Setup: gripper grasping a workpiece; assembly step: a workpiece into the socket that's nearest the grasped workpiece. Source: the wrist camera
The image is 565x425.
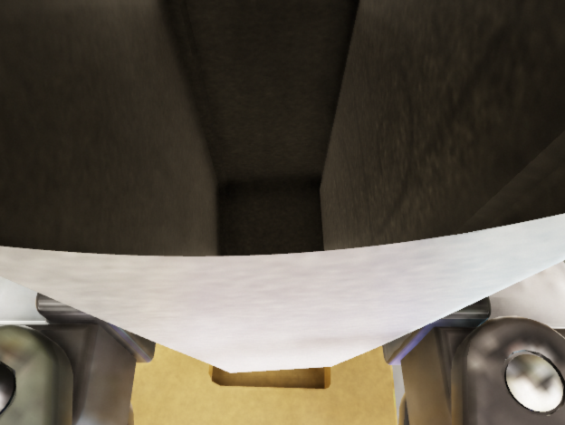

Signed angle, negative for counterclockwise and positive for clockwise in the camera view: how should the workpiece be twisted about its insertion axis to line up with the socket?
5°
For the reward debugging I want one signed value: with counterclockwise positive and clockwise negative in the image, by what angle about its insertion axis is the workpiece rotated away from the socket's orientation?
5°
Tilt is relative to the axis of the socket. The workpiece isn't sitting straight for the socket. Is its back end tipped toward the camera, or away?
Toward
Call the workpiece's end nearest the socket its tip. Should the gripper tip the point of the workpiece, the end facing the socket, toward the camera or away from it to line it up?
Toward the camera
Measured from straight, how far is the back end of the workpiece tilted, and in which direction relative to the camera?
9°, toward the camera
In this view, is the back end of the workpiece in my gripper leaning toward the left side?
Yes
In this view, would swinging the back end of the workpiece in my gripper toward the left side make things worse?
Yes
